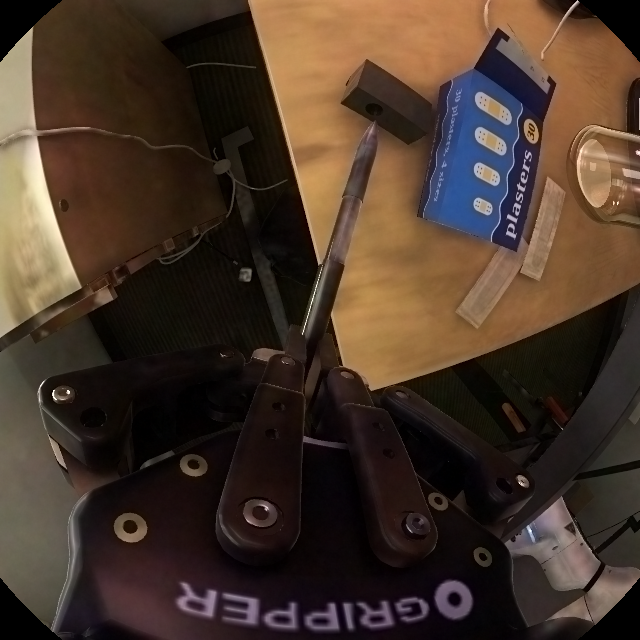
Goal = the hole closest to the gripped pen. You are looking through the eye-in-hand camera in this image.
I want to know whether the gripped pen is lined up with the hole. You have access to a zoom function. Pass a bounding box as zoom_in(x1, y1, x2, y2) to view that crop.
zoom_in(320, 70, 420, 170)
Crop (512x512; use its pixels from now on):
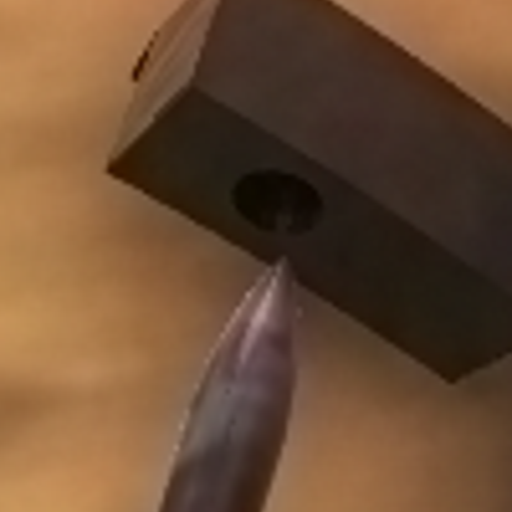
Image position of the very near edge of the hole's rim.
(286, 172)
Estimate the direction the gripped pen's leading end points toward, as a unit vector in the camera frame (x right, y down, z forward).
[0.28, -0.96, -0.03]
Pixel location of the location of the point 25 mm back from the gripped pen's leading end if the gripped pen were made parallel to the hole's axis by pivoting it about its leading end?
(239, 435)
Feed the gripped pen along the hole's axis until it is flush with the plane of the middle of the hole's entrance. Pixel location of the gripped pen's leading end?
(298, 209)
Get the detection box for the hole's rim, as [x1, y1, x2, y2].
[232, 170, 324, 234]
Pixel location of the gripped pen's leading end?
(284, 261)
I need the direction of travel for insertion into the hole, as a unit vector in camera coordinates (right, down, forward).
[0.26, -0.97, 0.04]
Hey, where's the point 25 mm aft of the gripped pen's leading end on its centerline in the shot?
(231, 442)
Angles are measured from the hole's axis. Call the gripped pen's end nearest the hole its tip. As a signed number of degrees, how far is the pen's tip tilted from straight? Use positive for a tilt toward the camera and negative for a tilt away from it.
+4°
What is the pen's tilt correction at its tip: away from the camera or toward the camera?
The tip needs 4° away from the camera.
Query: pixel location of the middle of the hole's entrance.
(278, 203)
